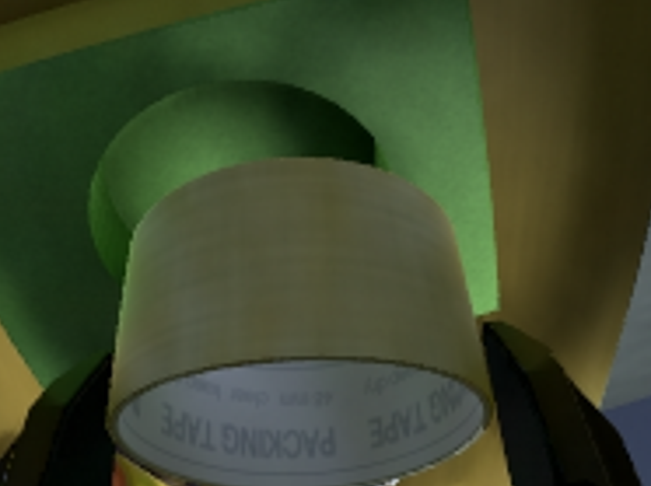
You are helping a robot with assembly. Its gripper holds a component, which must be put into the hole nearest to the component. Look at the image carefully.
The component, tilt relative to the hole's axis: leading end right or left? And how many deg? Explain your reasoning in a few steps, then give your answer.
Leading end at [294, 270]
30 mm back along its center line: [298, 380]
If it were straight, that would be at [308, 358]
The difference has a component of 11.7 px left
At about 4.68 px/mm, that's 11.7 / 4.68 = 2.5 mm
Its back end leans asin(2.5 / 30) = 5° that way, so its leading end points right
=> right, 5 degrees
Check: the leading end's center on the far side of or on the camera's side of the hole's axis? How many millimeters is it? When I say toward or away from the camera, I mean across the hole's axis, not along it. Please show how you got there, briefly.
Leading end at [294, 270], hole at [244, 223]
Gap along the axis ≈ 17.5 mm
Pushed straight in, it lands at [287, 229]
Its miss has a component of 11.1 px away from the camera
Scale that way ≈ 3.07 px/mm
Offset = 11.1 / 3.07 = 3.6 mm
=> far side, 3.6 mm
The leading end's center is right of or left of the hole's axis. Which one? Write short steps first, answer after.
Leading end at [294, 270], hole at [244, 223]
Gap along the axis ≈ 17.5 mm
Pushed straight in, it lands at [287, 229]
Its miss has a component of 42.3 px right
Scale that way ≈ 3.79 px/mm
Offset = 42.3 / 3.79 = 11.2 mm
=> right
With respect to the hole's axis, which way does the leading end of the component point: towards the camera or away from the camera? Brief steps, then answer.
If it were straight, the component would be seen about 39° from end-on
It's seen about 55° from end-on
Its back end leans 55 - 39 = 16° away from the camera, so its leading end points towards the camera
=> towards
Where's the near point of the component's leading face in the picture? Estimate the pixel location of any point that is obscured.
[281, 155]
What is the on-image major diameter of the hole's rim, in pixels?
307 px
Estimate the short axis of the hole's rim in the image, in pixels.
254 px
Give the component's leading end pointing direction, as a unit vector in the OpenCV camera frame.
[-0.05, -0.64, 0.76]
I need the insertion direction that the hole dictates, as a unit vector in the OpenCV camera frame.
[-0.12, -0.41, 0.90]
